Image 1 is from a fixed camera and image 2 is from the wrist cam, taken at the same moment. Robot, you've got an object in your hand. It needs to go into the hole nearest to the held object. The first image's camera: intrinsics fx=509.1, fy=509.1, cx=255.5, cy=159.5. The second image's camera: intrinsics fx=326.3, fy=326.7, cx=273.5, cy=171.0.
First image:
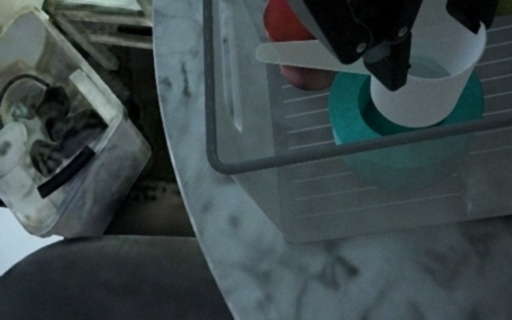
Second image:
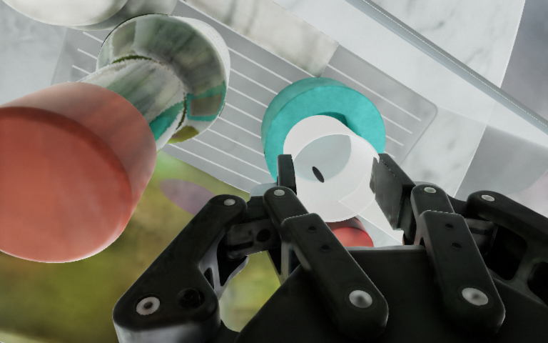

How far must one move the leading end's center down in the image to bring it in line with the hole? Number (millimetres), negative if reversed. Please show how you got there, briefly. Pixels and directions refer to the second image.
Leading end at [318, 149], hole at [326, 148]
Gap along the axis ≈ 3.3 mm
Pushed straight in, it lands at [316, 148]
Its miss has a component of 0.6 px up in the image
Scale that way ≈ 1.48 px/mm
Offset = 0.6 / 1.48 = 0.4 mm
Answer: +0.4
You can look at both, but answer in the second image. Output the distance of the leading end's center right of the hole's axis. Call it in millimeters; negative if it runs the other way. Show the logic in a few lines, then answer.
Leading end at [318, 149], hole at [326, 148]
Gap along the axis ≈ 3.3 mm
Pushed straight in, it lands at [316, 148]
Its miss has a component of 9.4 px left
Scale that way ≈ 1.54 px/mm
Offset = 9.4 / 1.54 = 6.1 mm
Answer: -6.1
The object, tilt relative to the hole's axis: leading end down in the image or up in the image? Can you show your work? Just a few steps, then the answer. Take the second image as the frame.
Leading end at [318, 149]
30 mm back along its center line: [326, 165]
If it were straight, that would be at [330, 169]
The difference has a component of 3.4 px up in the image
At about 1.7 px/mm, that's 3.4 / 1.7 = 2.0 mm
Its back end leans asin(2.0 / 30) = 4° that way, so its leading end points down in the image
Answer: down
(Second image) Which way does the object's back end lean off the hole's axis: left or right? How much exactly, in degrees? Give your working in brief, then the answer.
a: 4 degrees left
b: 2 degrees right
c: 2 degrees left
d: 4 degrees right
Leading end at [318, 149]
30 mm back along its center line: [326, 165]
If it were straight, that would be at [330, 169]
The difference has a component of 4.0 px left
At about 1.81 px/mm, that's 4.0 / 1.81 = 2.2 mm
Its back end leans asin(2.2 / 30) = 4° that way, so its leading end points right
Answer: a
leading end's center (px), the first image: [413, 90]
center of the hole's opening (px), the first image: [403, 99]
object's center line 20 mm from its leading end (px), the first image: [419, 69]
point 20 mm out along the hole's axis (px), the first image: [404, 79]
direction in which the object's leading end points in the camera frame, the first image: [0.14, 0.38, 0.92]
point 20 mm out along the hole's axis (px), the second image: [334, 160]
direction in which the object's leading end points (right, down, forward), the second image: [-0.03, -0.35, 0.94]
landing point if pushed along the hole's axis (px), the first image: [413, 93]
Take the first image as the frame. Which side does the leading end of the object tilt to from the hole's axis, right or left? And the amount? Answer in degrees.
6 degrees left
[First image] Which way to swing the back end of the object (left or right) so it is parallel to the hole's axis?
left
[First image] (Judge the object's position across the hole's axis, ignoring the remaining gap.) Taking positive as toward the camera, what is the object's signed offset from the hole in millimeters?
-3.9 mm
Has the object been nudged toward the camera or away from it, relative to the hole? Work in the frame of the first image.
Away from it
